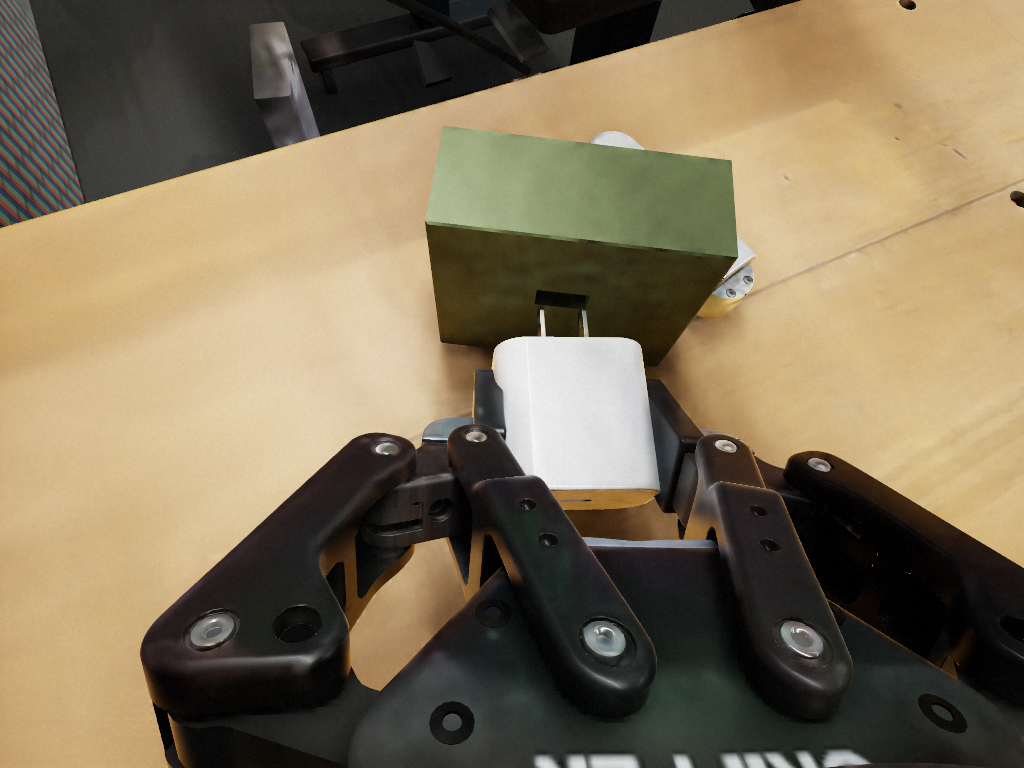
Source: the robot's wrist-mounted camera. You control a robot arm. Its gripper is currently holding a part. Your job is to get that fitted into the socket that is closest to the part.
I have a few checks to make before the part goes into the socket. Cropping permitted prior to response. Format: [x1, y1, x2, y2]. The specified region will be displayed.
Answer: [440, 260, 700, 520]
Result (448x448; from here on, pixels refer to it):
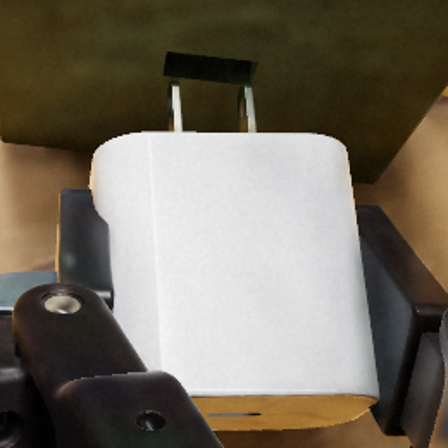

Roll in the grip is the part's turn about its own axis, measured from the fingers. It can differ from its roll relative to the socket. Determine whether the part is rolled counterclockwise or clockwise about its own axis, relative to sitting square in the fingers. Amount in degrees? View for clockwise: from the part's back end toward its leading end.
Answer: counterclockwise, 1.5 deg

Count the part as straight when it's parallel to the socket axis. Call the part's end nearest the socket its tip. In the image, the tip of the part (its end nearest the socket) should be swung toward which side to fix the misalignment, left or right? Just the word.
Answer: right

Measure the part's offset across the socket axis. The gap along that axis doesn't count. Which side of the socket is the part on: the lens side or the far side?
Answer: the lens side

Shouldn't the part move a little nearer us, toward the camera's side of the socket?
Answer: No

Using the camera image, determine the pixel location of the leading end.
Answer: (208, 85)

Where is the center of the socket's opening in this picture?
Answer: (209, 69)

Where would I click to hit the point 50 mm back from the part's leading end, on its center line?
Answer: (230, 365)

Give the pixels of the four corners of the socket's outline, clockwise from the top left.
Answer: (166, 51), (258, 62), (250, 85), (162, 75)

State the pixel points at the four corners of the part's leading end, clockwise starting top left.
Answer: (170, 76), (251, 77), (244, 95), (166, 94)

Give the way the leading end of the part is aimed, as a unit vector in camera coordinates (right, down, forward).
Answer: [-0.03, -0.92, 0.39]

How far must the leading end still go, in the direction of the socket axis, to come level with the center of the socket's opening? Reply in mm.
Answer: 5.4 mm

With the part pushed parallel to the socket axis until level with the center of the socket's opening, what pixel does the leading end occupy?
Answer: (210, 59)
